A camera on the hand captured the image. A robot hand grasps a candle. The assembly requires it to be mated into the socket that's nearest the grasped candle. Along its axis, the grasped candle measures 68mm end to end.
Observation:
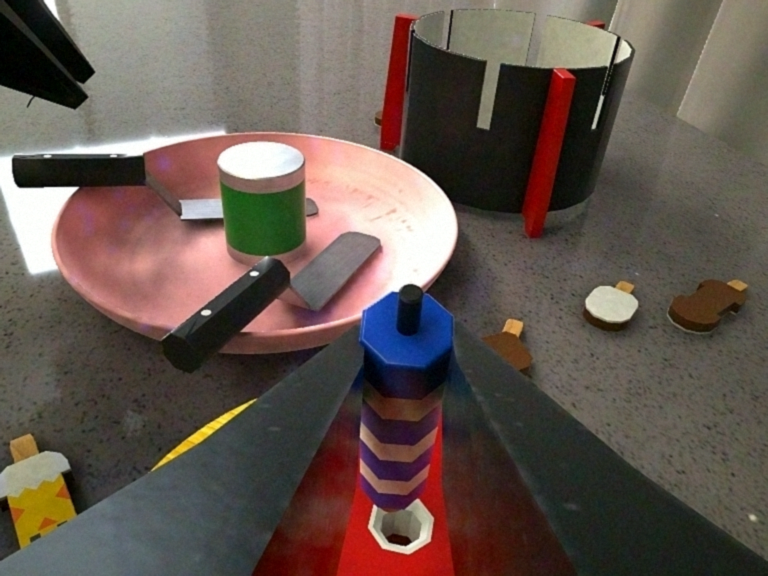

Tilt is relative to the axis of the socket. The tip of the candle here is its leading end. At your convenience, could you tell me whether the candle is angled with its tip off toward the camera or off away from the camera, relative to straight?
Away
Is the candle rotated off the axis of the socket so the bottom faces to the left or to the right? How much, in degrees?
right, 0.1 degrees
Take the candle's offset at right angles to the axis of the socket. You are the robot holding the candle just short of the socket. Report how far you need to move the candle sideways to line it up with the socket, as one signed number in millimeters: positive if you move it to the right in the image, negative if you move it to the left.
+2.9 mm
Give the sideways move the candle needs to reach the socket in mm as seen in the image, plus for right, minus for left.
+2.9 mm
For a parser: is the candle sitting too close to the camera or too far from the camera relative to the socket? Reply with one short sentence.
It is too close to the camera.
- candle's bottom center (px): (390, 499)
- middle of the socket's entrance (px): (401, 522)
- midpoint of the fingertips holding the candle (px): (406, 364)
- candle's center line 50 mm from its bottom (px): (403, 371)
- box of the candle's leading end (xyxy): [374, 483, 406, 514]
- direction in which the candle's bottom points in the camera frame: [-0.03, 0.63, 0.78]
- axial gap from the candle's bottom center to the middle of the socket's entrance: 0.0141 m
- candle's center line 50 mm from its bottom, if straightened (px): (412, 307)
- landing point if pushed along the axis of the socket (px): (386, 537)
